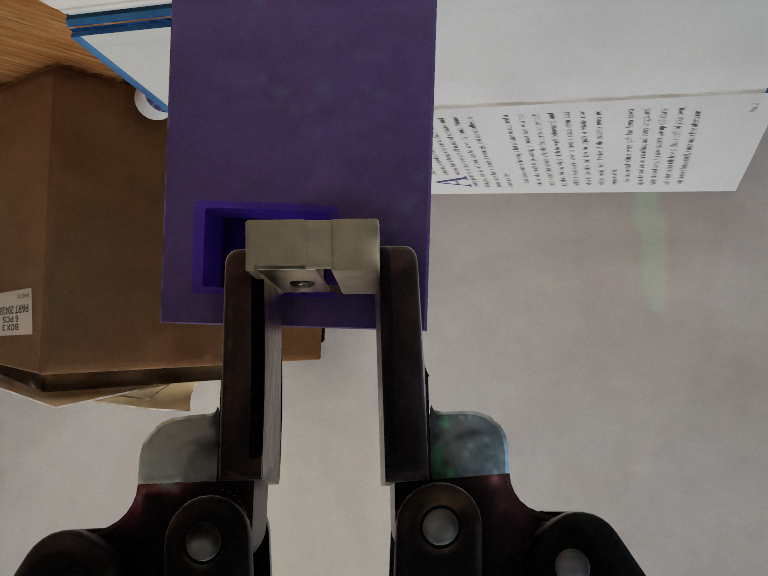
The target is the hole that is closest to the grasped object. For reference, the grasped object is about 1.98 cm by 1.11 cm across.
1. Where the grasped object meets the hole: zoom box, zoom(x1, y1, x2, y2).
zoom(80, 60, 500, 480)
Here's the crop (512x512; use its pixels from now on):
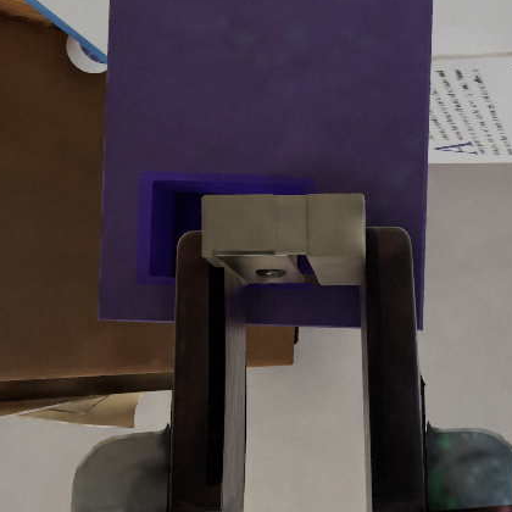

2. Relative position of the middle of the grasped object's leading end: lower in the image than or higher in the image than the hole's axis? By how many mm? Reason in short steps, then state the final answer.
Leading end at (302, 250), hole at (226, 230)
Gap along the axis ≈ 9.2 mm
Pushed straight in, it lands at (305, 252)
Its miss has a component of 21.9 px down in the image
Scale that way ≈ 5.99 px/mm
Offset = 21.9 / 5.99 = 3.7 mm
Answer: lower, 3.7 mm

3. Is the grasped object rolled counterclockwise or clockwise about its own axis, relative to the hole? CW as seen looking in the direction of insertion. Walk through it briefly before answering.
Across its leading end, its midline runs from (301, 214) to (302, 285)
Matched to the hole, that would run from (303, 214) to (301, 285)
So it's rolled about 2° counterclockwise
Answer: counterclockwise

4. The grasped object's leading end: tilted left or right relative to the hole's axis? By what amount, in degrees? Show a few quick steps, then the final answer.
Leading end at (302, 250)
20 mm back along its center line: (289, 243)
If it were straight, that would be at (293, 243)
The difference has a component of 3.1 px left
At about 7.58 px/mm, that's 3.1 / 7.58 = 0.4 mm
Its tail end leans asin(0.4 / 20) = 1° that way, so its leading end points right
Answer: right, 1 degree

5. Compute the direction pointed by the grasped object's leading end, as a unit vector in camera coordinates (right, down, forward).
[0.00, 0.01, 1.00]
